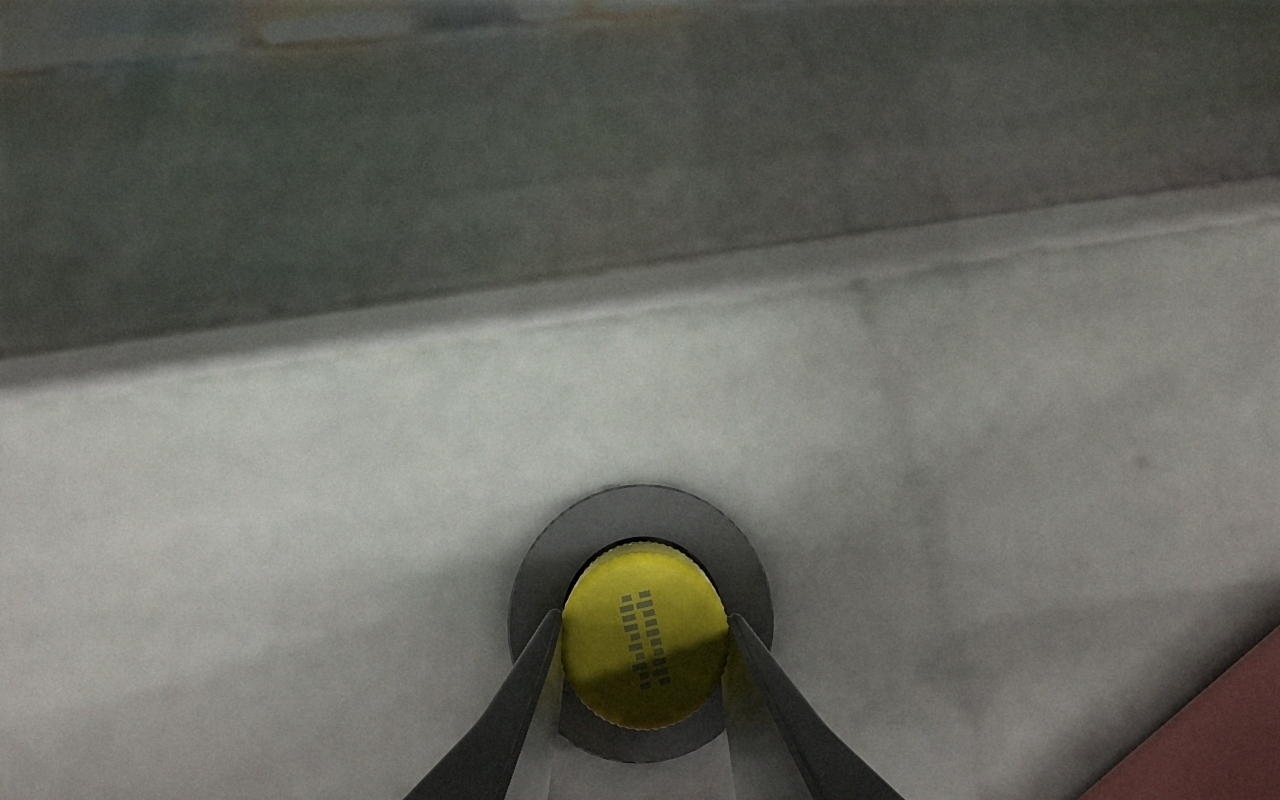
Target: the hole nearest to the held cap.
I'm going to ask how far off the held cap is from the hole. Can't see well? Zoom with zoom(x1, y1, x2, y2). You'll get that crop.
zoom(470, 430, 770, 730)
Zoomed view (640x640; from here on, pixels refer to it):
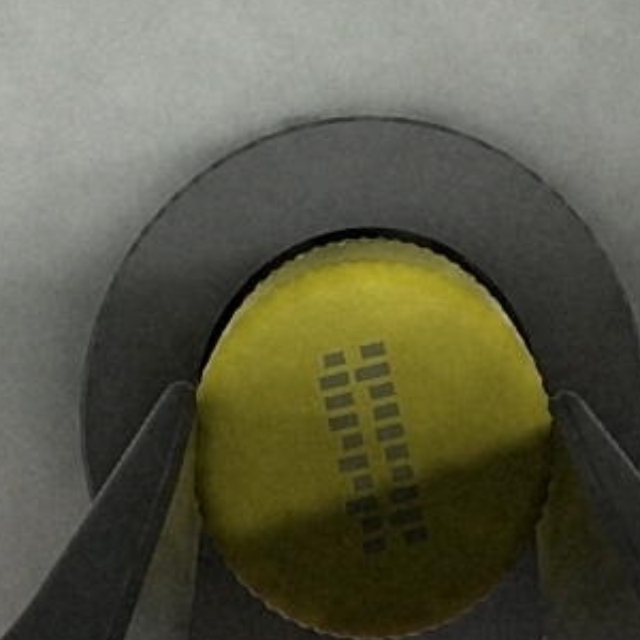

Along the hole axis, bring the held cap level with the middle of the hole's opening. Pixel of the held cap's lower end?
(368,398)

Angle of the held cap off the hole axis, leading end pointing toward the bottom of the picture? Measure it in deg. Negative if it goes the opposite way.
-1

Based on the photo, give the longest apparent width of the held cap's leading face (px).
335 px

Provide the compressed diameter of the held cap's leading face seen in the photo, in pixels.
320 px

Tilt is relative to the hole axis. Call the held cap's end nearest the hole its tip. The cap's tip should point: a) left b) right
a

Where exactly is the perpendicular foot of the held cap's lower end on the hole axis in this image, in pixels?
(371,407)

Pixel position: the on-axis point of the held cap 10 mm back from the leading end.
(370,424)

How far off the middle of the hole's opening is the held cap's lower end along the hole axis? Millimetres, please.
Hard to tell when looking along the axis: probably 0 to 12 mm. A side view would settle it.

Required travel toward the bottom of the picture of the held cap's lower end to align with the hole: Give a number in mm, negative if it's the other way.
1

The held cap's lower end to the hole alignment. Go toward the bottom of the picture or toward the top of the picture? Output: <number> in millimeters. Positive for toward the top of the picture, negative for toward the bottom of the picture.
-1

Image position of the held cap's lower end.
(370,401)

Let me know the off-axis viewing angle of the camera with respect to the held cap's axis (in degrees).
11°

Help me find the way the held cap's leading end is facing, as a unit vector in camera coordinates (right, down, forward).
[0.00, 0.14, 0.99]

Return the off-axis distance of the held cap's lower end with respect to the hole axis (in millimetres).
1 mm
